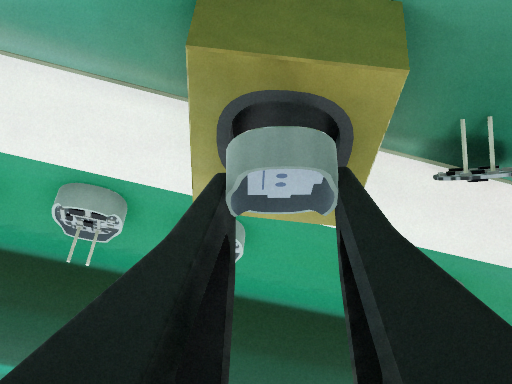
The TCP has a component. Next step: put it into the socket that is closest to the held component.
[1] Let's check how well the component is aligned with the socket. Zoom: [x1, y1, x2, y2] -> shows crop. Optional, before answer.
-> [100, 0, 410, 310]
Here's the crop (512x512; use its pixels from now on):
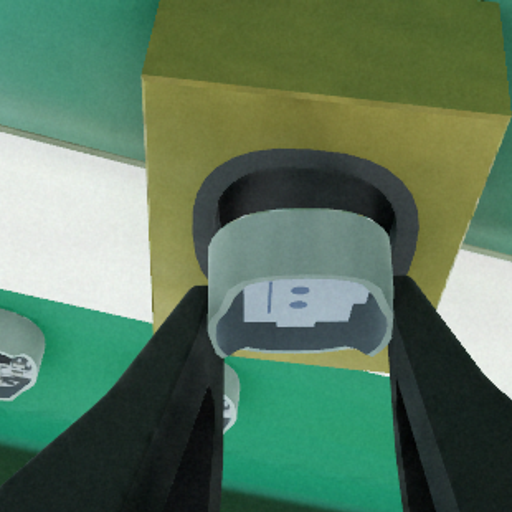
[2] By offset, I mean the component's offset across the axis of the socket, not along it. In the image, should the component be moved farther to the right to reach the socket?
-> Yes
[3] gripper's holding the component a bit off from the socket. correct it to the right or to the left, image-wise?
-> to the right
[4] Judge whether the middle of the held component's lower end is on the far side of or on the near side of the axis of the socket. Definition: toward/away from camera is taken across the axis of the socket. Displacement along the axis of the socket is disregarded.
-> Near side
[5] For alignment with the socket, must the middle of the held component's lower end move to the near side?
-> No
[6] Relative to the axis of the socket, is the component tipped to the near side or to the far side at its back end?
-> Far side
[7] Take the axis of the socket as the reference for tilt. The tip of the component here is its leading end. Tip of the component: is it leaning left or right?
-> Left.
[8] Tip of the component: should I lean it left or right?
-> Right.
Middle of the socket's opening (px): [303, 241]
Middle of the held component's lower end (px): [297, 255]
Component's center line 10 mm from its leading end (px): [300, 321]
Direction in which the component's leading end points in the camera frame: [-0.01, -0.93, 0.37]
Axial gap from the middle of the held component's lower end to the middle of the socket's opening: 12.4 mm
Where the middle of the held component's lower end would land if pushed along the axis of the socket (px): [303, 191]
